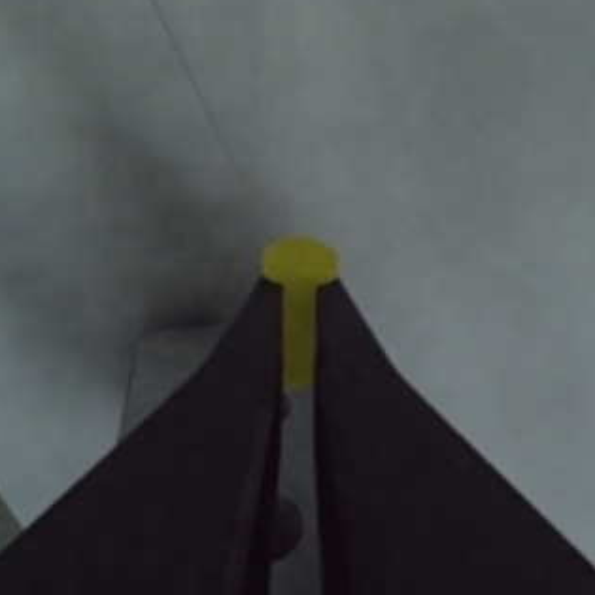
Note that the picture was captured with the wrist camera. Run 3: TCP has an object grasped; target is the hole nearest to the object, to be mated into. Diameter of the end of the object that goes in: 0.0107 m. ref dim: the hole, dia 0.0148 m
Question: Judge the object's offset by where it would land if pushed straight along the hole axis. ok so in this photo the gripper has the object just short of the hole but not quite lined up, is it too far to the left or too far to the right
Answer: too far to the right

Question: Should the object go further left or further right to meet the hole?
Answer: left

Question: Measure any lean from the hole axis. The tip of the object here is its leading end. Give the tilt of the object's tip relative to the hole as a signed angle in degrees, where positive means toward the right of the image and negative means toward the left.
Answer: -6°

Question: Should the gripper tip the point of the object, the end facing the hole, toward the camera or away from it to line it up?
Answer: Toward the camera

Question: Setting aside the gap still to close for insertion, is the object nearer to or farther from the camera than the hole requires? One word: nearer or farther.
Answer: farther

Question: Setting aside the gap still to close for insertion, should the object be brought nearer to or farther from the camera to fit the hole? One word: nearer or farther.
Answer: nearer

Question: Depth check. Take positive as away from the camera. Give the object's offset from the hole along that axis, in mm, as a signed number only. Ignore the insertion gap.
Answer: +1.0
